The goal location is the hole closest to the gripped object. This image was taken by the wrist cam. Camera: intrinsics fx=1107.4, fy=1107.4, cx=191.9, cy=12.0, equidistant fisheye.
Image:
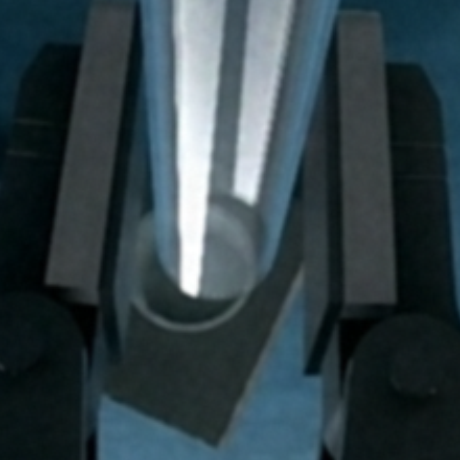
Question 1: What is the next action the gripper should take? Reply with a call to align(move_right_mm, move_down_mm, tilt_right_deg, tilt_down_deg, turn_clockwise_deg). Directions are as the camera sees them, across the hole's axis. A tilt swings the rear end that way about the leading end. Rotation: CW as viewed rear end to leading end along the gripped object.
align(-5.2, 2.2, -4, 7, 0)
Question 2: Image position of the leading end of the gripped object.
(216, 243)
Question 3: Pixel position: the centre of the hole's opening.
(188, 264)
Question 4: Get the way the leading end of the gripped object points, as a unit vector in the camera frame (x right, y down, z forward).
[-0.01, 0.49, 0.87]
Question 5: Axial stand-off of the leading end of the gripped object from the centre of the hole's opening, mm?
Can't tell exactly when looking along the axis: probably 0 to 19 mm. A look from the side would settle it.
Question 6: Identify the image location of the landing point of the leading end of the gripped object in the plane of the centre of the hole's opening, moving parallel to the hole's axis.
(218, 252)
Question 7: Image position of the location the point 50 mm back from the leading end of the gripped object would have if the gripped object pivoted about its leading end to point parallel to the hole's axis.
(198, 169)
